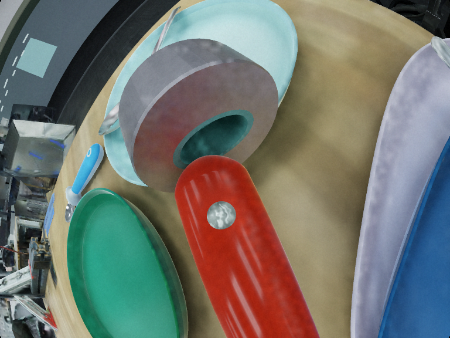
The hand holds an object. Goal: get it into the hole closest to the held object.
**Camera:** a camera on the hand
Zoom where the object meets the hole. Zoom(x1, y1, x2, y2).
zoom(70, 58, 350, 338)
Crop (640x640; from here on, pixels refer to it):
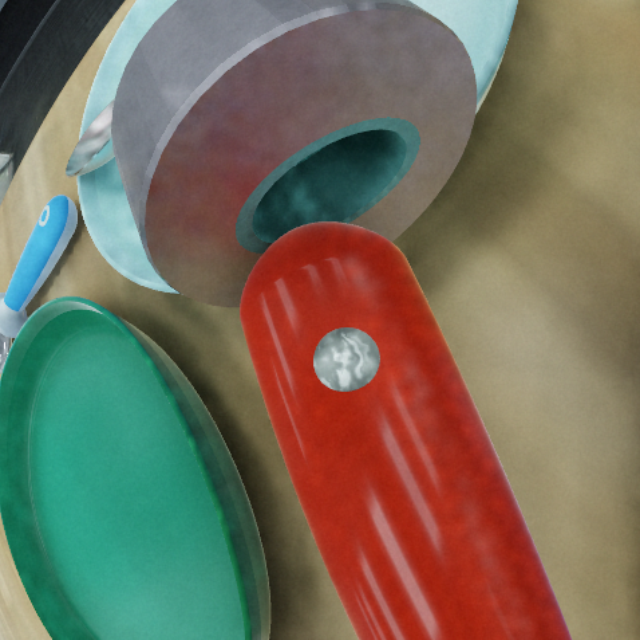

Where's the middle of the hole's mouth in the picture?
(333, 188)

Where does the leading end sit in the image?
(300, 229)

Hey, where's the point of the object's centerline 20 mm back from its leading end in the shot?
(368, 405)

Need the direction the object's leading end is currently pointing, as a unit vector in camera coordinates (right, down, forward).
[-0.35, -0.81, 0.47]

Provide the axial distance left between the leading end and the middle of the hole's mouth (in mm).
0

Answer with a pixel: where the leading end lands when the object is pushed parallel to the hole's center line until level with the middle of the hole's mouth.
(299, 227)

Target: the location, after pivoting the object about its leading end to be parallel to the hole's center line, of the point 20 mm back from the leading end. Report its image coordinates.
(407, 385)

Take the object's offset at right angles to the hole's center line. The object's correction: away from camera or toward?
Toward the camera.

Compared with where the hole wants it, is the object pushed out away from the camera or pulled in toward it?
Pushed out

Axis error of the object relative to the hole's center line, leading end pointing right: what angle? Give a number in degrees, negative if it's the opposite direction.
+11

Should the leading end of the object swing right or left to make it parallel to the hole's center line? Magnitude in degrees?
11° left

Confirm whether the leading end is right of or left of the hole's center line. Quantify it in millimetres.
5 mm left

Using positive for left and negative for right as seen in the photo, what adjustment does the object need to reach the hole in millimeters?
-5 mm
